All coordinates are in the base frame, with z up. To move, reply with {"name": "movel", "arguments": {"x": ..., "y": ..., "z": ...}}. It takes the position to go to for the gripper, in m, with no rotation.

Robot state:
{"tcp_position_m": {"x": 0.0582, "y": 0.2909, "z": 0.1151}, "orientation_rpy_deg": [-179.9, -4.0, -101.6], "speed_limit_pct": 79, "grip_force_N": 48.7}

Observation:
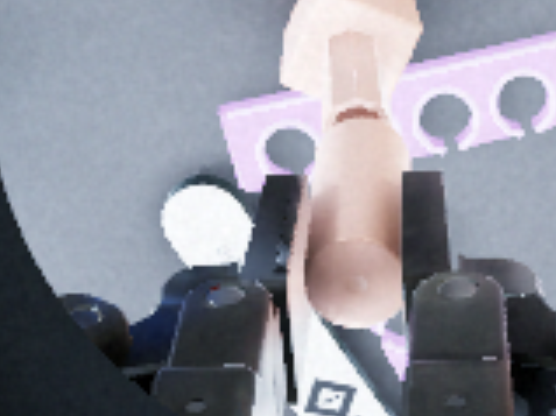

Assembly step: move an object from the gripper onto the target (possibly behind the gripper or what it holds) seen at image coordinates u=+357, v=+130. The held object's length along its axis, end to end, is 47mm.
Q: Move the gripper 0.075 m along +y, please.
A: {"name": "movel", "arguments": {"x": 0.0582, "y": 0.3659, "z": 0.1151}}
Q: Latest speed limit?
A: 79%
